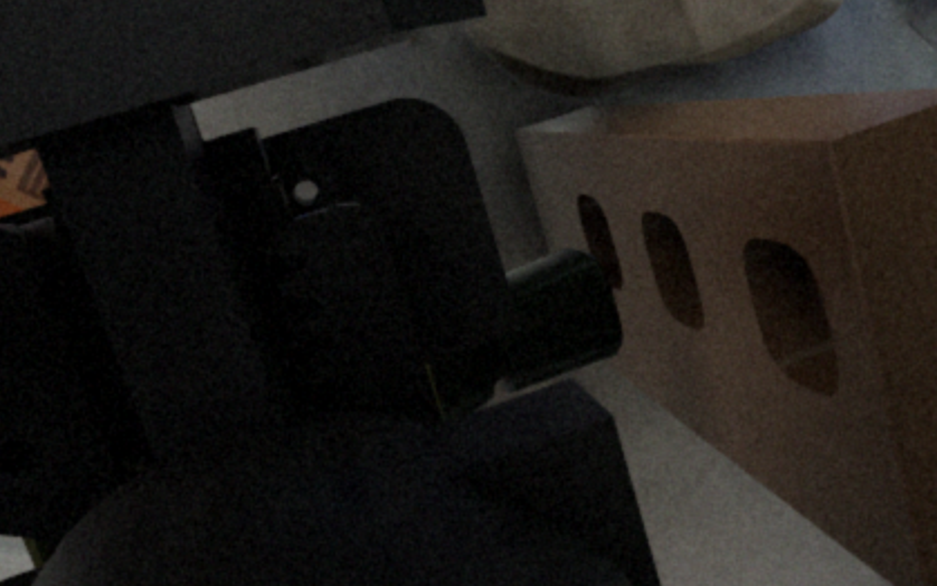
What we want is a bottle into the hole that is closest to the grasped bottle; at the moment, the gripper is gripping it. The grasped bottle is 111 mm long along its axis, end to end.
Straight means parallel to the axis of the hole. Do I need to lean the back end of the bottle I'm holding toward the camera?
No.
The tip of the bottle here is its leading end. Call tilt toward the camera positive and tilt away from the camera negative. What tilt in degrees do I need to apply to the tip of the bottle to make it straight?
+7.0°
